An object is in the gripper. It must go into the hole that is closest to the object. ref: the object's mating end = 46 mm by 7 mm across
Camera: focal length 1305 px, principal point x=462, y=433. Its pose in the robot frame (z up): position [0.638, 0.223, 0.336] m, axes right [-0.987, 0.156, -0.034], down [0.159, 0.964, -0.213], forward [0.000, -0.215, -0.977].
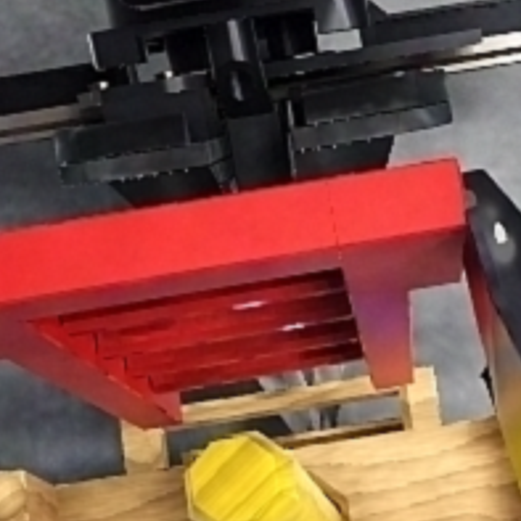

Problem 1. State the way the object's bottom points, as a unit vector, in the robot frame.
[0.05, -0.12, -0.99]

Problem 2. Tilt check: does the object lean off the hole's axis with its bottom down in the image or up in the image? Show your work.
Bottom at x=278, y=390
50 mm back along its center line: x=237, y=338
If it were straight, that would be at x=214, y=299
The difference has a component of 38.2 px down in the image
At about 7.19 px/mm, that's 38.2 / 7.19 = 5.3 mm
Its rear end leans asin(5.3 / 50) = 6° that way, so its bottom points up in the image
=> Up

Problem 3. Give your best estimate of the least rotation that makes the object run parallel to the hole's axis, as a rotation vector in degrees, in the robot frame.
[7, 3, 0]
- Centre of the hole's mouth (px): x=279, y=424
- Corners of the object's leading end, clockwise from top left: x=149, y=399, x=402, y=355, x=407, y=382, x=153, y=426
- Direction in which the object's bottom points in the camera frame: [-0.03, 0.11, 0.99]
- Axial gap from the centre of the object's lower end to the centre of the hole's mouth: 30.1 mm
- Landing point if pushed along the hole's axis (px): x=305, y=428
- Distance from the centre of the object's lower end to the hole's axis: 5.1 mm
